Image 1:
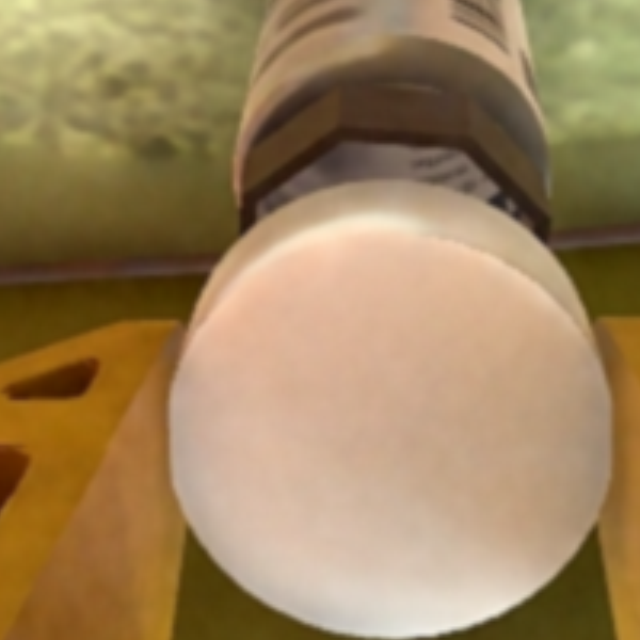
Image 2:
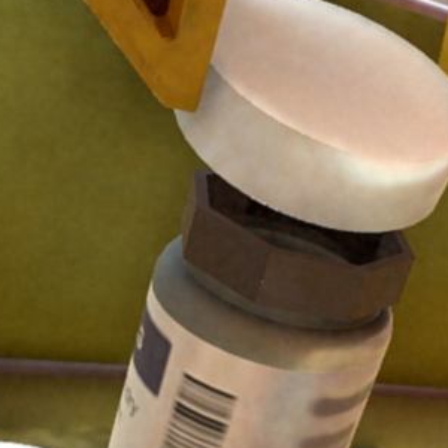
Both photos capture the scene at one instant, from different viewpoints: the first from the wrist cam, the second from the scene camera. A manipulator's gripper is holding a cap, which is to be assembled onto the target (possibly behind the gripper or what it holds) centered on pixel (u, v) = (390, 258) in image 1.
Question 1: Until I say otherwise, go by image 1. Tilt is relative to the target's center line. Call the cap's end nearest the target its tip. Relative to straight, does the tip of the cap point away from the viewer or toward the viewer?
away

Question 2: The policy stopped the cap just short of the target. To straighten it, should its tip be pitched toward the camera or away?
Its tip should be pitched toward the camera.

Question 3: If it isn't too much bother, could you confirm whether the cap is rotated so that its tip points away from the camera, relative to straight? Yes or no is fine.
Yes

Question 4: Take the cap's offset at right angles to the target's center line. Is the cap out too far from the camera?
Yes

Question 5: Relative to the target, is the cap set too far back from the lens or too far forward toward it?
Too far back from the lens, 5.7 mm.

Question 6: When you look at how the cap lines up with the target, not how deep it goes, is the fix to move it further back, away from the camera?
No
